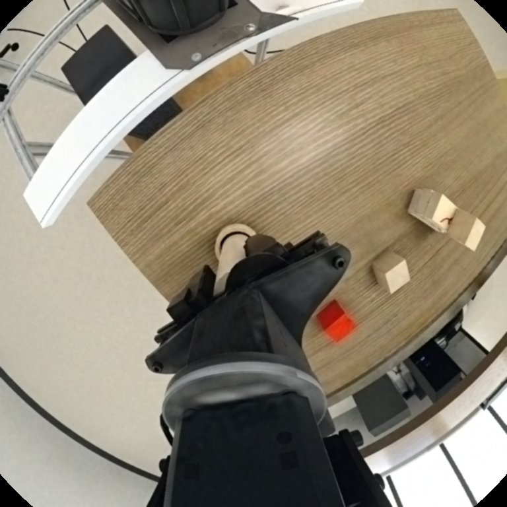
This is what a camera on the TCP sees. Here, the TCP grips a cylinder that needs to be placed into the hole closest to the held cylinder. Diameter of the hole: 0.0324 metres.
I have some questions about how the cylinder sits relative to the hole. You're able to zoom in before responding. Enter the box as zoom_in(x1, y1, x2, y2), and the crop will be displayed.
zoom_in(190, 210, 290, 310)
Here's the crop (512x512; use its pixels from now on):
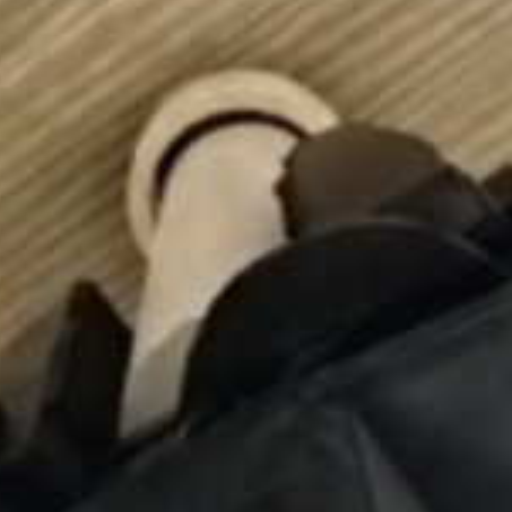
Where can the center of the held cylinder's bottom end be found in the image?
[248, 205]
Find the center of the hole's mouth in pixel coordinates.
[244, 201]
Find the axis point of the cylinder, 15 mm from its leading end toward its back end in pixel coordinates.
[249, 229]
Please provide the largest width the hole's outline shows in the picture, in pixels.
188
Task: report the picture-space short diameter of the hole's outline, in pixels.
176
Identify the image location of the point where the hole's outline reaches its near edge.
[242, 109]
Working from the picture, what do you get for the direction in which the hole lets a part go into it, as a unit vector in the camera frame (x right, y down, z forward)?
[-0.07, -0.33, 0.94]
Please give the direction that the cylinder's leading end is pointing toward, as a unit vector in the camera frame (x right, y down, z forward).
[-0.08, -0.27, 0.96]
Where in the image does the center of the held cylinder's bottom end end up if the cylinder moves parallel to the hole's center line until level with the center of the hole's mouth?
[248, 202]
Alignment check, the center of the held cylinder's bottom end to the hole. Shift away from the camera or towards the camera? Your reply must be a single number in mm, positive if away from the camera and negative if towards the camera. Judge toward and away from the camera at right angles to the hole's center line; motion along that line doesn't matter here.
0
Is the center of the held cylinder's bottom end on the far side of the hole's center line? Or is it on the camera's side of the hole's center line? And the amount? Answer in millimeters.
0 mm
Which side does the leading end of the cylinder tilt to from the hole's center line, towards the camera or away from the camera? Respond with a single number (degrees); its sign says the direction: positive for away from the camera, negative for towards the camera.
4
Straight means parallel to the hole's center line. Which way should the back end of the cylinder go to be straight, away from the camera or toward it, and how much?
Away from the camera, 4 degrees.
